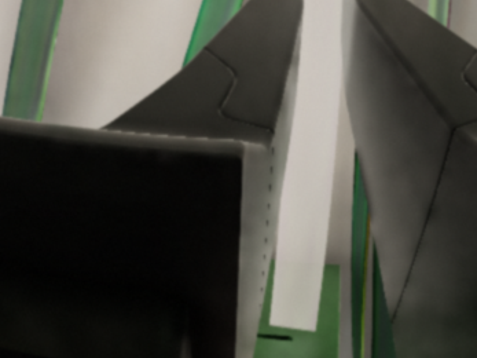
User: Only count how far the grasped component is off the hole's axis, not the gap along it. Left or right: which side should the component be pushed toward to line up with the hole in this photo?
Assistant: left

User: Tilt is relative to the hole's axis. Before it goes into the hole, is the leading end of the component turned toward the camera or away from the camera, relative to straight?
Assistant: away

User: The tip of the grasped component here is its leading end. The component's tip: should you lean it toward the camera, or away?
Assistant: toward

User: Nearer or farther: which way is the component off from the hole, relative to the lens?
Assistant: Farther
